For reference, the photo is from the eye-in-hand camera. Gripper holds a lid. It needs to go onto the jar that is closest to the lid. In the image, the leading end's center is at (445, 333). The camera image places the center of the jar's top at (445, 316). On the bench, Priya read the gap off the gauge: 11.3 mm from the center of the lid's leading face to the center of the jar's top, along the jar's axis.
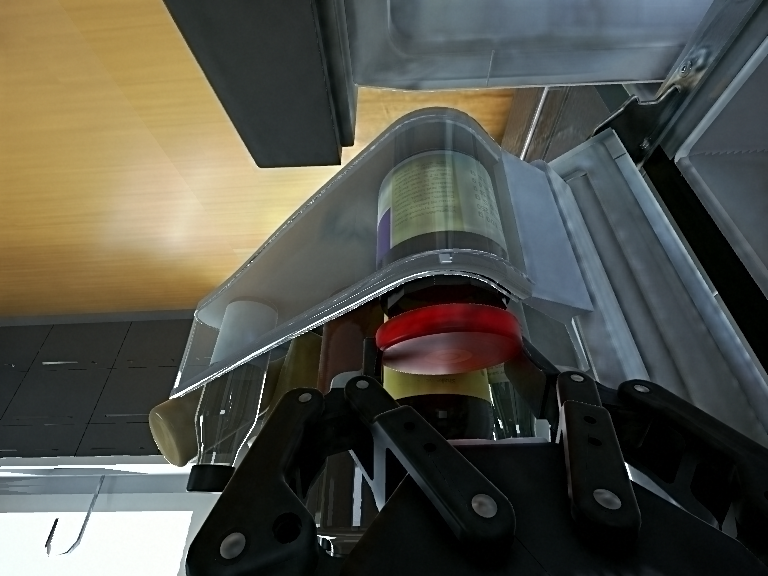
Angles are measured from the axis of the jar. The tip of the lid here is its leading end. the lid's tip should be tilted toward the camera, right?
no
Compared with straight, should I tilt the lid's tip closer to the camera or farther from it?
Farther from the camera.
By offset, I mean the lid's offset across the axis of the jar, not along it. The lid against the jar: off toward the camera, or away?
toward the camera
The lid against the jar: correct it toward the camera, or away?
away
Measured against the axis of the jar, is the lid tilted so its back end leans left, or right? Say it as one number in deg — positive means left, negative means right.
-0.8
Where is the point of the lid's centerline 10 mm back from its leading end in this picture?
(447, 354)
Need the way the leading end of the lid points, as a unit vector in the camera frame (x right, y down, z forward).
[-0.02, -0.88, 0.48]
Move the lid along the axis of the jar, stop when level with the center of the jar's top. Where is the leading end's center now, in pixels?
(443, 311)
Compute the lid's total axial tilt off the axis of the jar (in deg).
3.4
